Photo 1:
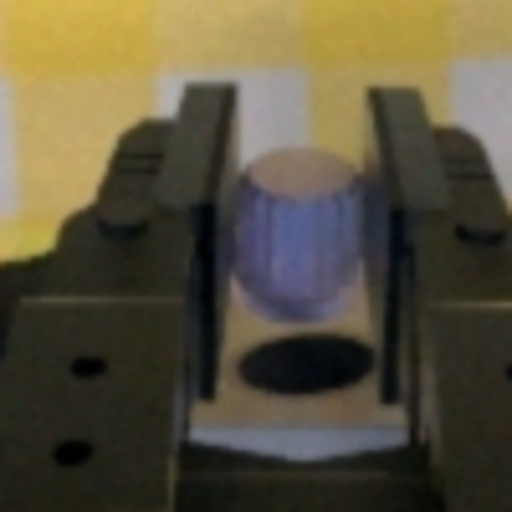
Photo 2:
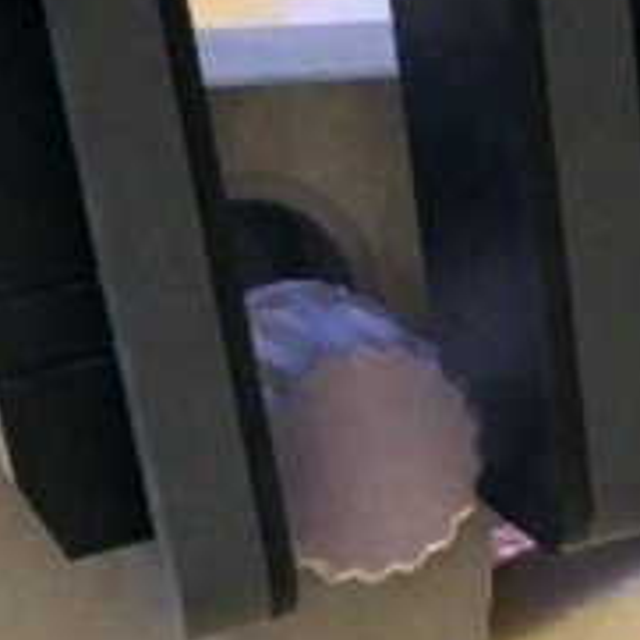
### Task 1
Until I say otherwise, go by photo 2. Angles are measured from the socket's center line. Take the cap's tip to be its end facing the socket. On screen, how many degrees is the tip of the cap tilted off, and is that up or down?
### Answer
12°, down

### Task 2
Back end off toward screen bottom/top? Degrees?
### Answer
Toward screen top, 12°

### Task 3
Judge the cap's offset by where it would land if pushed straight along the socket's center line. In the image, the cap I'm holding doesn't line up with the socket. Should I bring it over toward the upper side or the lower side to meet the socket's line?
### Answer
upper

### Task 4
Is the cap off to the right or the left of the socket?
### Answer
It's off to the right.

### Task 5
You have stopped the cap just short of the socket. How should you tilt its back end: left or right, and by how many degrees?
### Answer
Right, 6°
